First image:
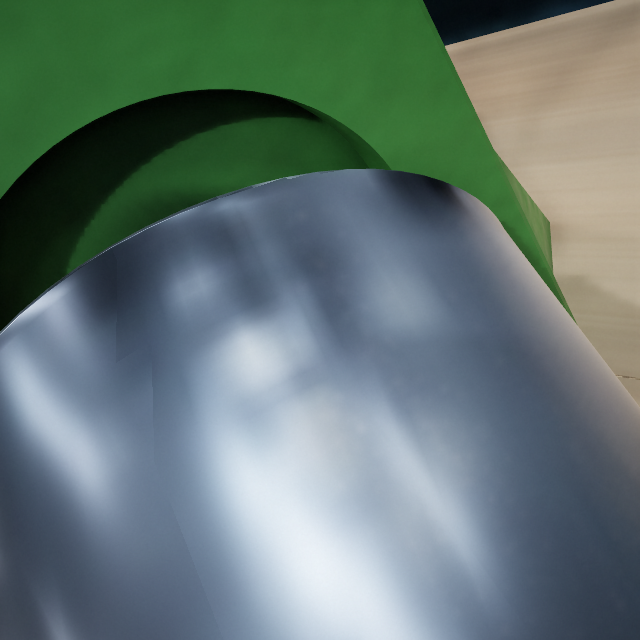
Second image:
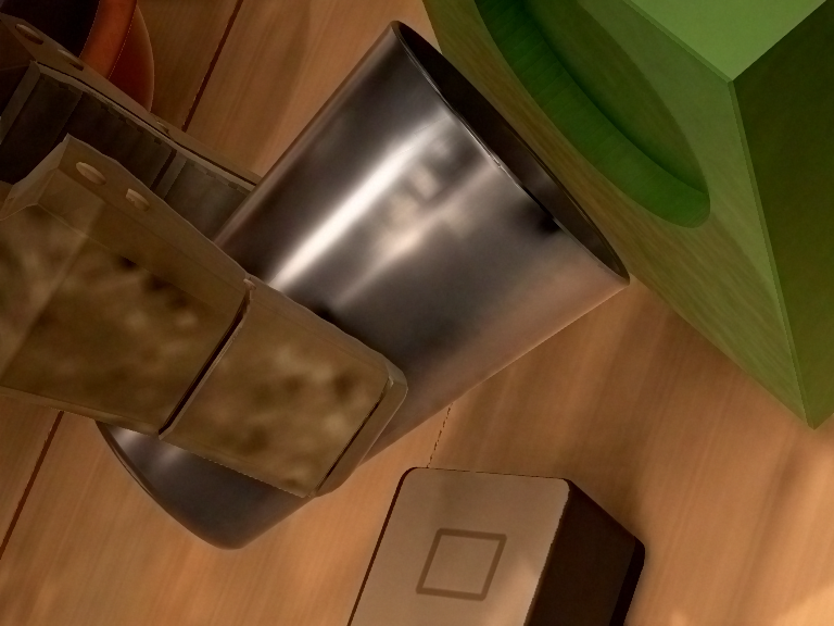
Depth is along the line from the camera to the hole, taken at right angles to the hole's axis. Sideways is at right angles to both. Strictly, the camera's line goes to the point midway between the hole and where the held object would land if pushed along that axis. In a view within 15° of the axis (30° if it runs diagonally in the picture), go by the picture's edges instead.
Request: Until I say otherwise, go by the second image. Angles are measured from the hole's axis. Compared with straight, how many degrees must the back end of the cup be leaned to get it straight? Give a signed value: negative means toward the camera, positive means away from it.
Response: -19°

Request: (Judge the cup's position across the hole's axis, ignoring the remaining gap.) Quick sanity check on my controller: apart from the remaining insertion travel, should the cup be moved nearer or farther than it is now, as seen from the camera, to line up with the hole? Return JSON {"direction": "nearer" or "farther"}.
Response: {"direction": "nearer"}

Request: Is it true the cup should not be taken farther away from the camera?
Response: Yes

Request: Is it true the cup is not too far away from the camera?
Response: No

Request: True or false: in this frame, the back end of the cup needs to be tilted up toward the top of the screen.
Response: True
